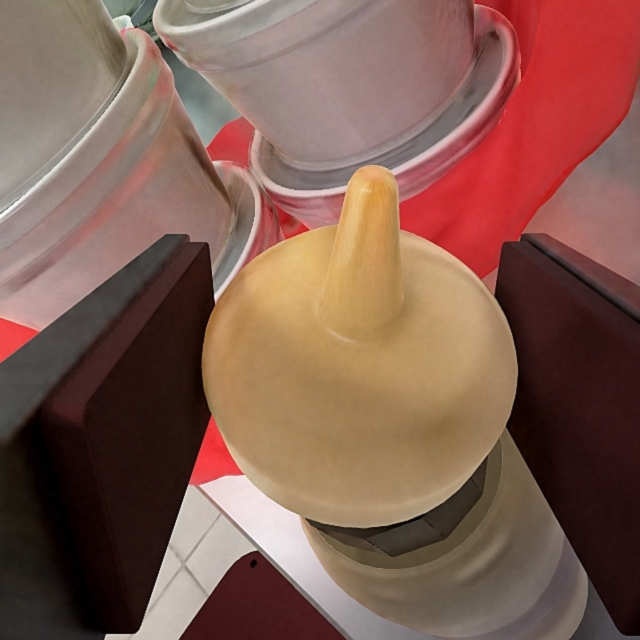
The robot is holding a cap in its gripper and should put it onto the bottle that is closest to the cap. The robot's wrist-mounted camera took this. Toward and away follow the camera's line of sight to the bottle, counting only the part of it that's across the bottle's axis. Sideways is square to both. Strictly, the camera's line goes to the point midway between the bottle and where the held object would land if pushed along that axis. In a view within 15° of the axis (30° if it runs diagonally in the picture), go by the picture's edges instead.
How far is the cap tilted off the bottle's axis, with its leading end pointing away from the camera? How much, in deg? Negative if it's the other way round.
19
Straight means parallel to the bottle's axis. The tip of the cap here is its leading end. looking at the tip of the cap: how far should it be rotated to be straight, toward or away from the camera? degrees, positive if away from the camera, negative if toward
-19°
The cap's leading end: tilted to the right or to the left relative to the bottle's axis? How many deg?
Left, 18°
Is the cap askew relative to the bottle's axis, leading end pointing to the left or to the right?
Left
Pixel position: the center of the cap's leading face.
(353, 385)
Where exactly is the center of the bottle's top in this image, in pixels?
(364, 424)
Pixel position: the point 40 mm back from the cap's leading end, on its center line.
(372, 185)
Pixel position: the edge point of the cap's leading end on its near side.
(443, 503)
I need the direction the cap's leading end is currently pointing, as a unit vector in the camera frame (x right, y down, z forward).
[0.01, 0.55, 0.83]
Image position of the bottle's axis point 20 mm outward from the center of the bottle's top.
(310, 369)
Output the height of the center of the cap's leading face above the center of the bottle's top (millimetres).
11.2 mm
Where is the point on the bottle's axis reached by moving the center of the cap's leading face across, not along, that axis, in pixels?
(336, 396)
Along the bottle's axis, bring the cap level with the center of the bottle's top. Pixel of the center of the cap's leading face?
(380, 414)
